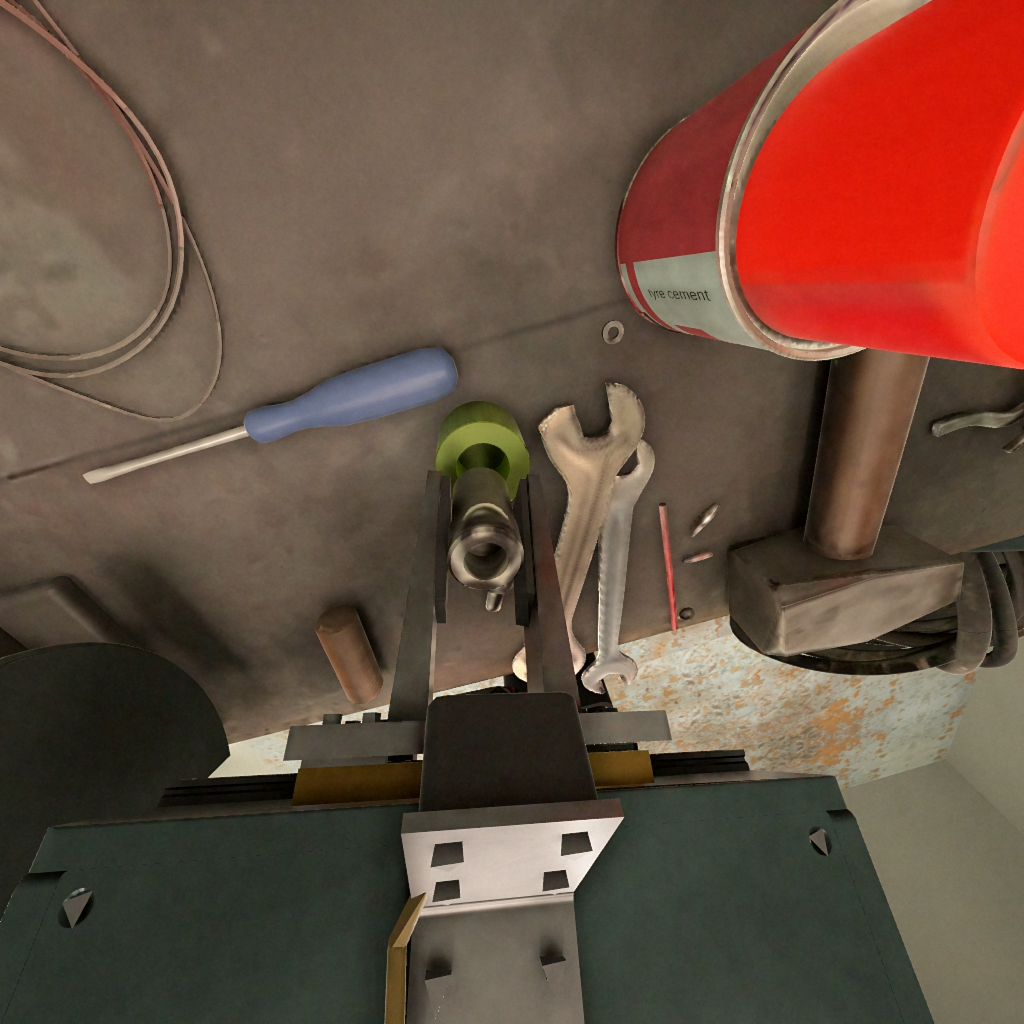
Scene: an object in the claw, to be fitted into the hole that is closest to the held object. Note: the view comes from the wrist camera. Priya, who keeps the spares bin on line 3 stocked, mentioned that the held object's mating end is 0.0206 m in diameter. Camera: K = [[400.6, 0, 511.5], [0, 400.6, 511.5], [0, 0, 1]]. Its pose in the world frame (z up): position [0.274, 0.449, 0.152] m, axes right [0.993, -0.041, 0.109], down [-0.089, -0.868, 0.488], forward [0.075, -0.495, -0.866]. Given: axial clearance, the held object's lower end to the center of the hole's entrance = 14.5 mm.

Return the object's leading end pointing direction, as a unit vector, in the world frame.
[0.00, -0.01, -1.00]
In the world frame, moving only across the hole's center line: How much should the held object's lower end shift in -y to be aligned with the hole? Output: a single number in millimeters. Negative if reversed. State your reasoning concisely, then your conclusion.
Move right ≈ 1.9 mm, along [1.00, 0.02, 0.00]
Move away from the camera ≈ -3.3 mm, along [0.02, -1.00, 0.00]
y: 1.9 × 0.02 + -3.3 × -1.0 = 3.3 mm
Final answer: -3.3
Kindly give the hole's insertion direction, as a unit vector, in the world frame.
[0.00, 0.00, -1.00]
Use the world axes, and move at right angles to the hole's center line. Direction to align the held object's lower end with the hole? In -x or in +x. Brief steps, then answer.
Move right ≈ 1.9 mm, along [1.00, 0.02, 0.00]
Move away from the camera ≈ -3.3 mm, along [0.02, -1.00, 0.00]
x: 1.9 × 1.0 + -3.3 × 0.02 = 1.8 mm
Final answer: +x
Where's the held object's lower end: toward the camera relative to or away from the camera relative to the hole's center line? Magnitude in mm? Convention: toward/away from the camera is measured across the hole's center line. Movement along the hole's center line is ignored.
3.3 mm away
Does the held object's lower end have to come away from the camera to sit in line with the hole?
No
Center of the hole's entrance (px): (483, 468)
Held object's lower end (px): (480, 492)
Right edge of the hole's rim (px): (509, 465)
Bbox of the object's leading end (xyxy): [453, 467, 507, 516]
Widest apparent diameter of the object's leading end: 55 px
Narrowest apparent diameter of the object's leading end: 49 px
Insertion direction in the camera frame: [-0.11, -0.49, 0.87]
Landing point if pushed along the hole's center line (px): (479, 476)
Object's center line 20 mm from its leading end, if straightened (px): (483, 519)
